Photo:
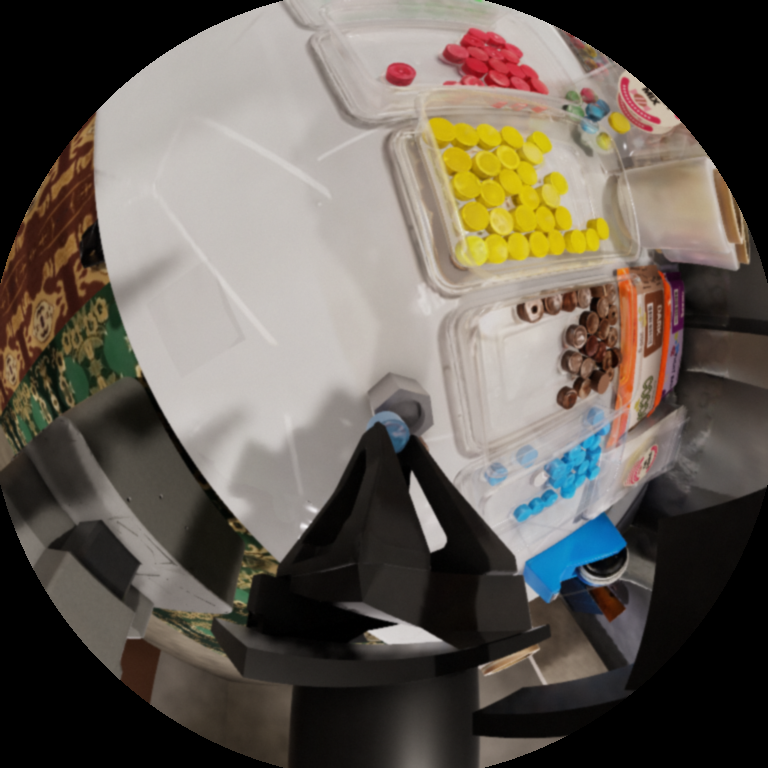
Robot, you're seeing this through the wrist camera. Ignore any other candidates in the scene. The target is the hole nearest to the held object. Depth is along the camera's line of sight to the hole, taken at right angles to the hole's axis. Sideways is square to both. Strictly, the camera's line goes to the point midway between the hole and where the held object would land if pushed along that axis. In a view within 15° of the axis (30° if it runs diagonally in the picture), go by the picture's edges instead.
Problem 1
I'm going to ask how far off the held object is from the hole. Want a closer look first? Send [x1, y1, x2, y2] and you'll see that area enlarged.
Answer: [320, 340, 460, 480]
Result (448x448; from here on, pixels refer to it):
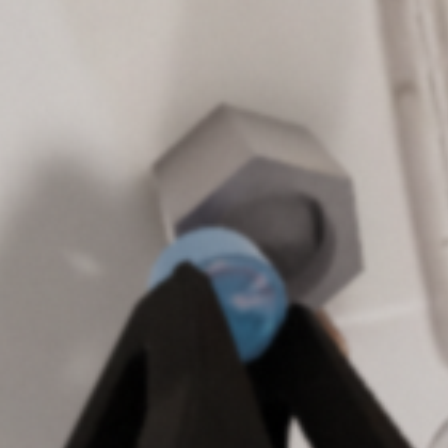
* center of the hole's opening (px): (272, 250)
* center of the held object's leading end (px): (206, 281)
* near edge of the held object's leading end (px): (182, 233)
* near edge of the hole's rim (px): (248, 195)
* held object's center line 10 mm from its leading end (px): (223, 310)
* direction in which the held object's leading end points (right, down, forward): [-0.25, -0.28, 0.93]
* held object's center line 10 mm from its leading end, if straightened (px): (217, 312)
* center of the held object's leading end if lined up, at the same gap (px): (287, 277)
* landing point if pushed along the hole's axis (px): (195, 253)

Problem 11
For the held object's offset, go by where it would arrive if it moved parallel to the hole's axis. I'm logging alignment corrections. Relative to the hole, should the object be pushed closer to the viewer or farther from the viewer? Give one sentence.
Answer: It should be pushed farther from the viewer.

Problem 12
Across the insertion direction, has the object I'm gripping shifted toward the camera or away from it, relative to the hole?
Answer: It has shifted toward the camera.

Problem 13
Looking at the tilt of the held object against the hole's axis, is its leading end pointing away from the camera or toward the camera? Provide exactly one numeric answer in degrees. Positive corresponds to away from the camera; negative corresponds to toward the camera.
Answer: 0

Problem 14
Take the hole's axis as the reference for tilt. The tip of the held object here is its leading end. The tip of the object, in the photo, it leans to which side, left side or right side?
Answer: left

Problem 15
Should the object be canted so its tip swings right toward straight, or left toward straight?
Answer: Right

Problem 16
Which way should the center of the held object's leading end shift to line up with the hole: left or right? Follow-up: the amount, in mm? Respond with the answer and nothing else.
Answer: right, 12.1 mm

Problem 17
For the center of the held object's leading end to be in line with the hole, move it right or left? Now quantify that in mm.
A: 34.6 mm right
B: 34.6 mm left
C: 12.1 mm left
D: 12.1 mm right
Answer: D
